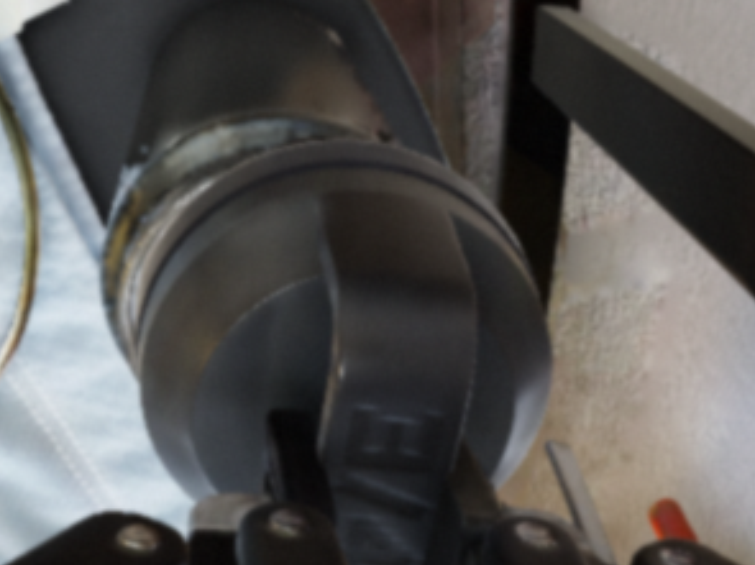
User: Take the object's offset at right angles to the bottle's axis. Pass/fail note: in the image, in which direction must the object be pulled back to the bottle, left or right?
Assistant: Left
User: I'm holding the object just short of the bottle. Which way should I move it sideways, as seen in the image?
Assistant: Left.
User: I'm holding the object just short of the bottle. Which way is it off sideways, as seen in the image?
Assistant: Right.
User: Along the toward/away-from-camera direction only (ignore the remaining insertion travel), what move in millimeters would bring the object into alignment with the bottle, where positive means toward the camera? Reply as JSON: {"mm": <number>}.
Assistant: {"mm": -10}
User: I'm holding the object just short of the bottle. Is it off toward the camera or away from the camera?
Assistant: It's off toward the camera.
